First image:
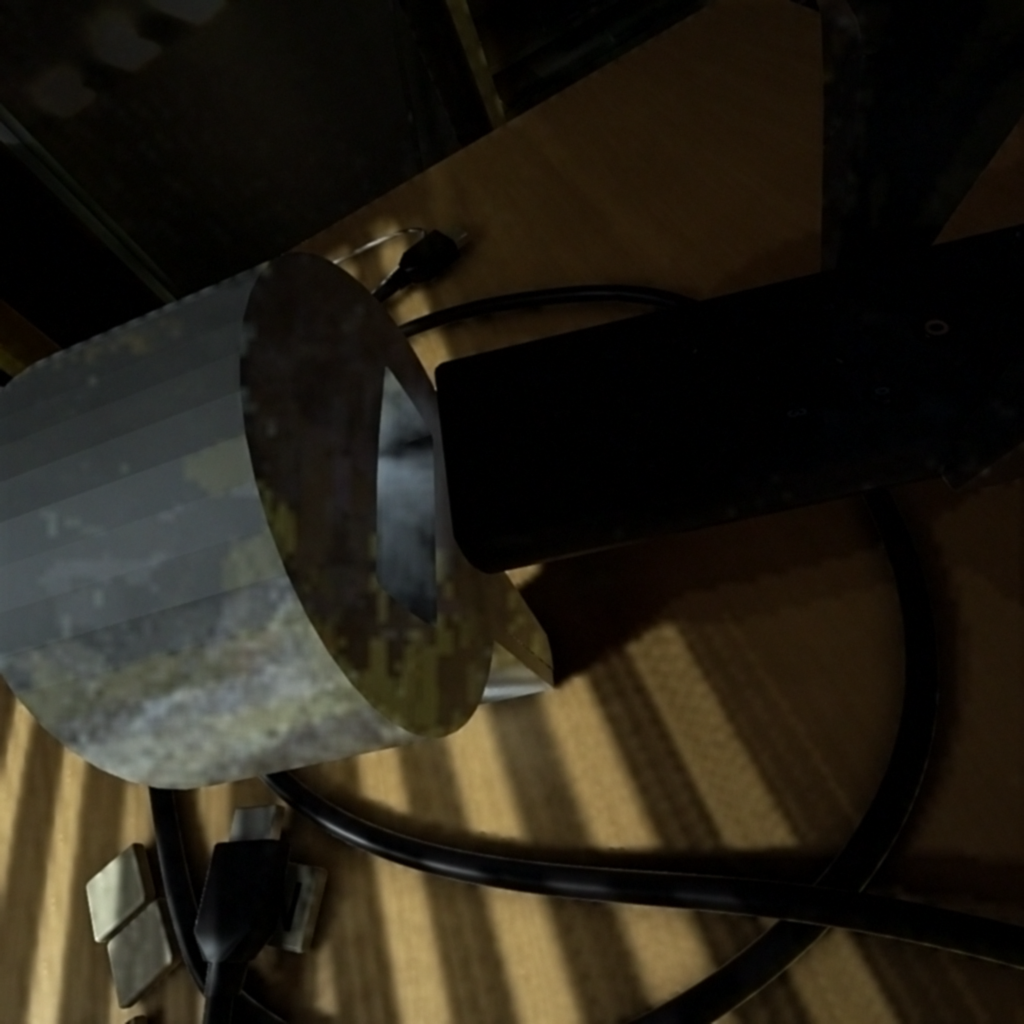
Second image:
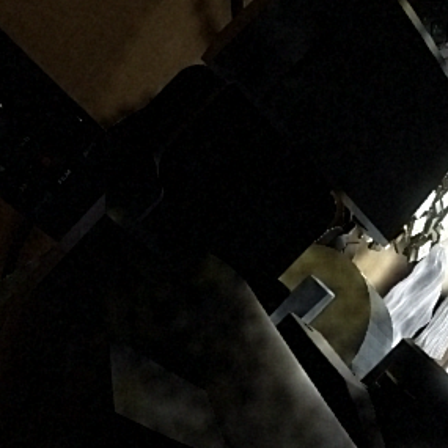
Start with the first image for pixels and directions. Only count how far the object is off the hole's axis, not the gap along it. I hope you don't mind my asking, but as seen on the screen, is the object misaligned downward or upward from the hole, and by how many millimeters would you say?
Upward, 1.4 mm
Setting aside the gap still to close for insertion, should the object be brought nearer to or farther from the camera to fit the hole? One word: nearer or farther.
nearer
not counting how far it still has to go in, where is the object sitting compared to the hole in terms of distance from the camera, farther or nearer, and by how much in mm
farther, 16.9 mm
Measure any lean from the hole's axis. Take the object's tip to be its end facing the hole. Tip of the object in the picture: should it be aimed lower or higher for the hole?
lower
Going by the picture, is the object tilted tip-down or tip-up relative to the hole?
tip-up
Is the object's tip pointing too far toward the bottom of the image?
No
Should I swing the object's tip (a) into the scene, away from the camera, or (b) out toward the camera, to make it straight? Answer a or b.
a
